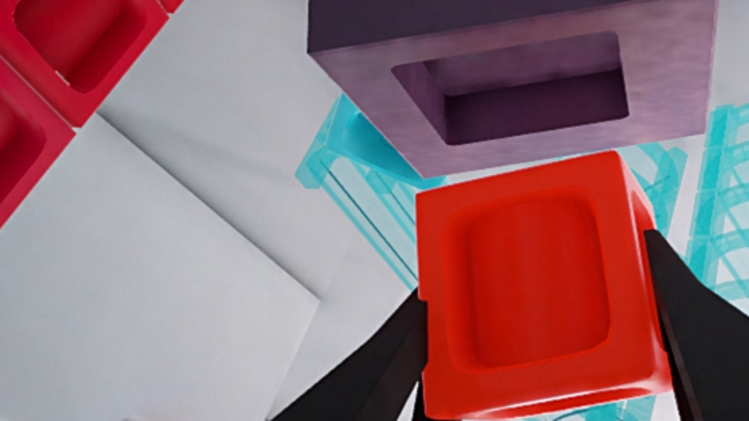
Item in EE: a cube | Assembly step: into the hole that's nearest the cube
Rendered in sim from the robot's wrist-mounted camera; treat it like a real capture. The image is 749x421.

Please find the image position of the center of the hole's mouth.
(522, 95)
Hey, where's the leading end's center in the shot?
(542, 196)
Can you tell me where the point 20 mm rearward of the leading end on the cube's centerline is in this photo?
(553, 284)
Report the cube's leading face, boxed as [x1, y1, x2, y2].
[411, 144, 651, 236]
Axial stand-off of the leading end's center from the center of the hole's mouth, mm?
24.7 mm
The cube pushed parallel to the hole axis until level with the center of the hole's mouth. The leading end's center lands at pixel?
(532, 98)
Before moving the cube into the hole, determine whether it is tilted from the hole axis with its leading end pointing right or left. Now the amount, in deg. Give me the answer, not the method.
1° left
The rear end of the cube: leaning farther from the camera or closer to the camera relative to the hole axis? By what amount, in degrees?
0°
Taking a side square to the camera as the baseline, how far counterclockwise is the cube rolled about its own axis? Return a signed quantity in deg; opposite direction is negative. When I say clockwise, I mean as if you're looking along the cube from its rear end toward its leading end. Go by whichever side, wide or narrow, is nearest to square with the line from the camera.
+14
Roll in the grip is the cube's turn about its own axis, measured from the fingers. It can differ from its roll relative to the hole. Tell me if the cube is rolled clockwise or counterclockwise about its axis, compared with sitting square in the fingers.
Counterclockwise
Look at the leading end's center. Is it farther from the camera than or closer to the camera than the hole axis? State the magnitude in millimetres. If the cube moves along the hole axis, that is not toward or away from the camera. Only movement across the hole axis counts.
2.4 mm farther
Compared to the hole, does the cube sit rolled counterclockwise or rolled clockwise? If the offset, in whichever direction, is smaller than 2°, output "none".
Counterclockwise
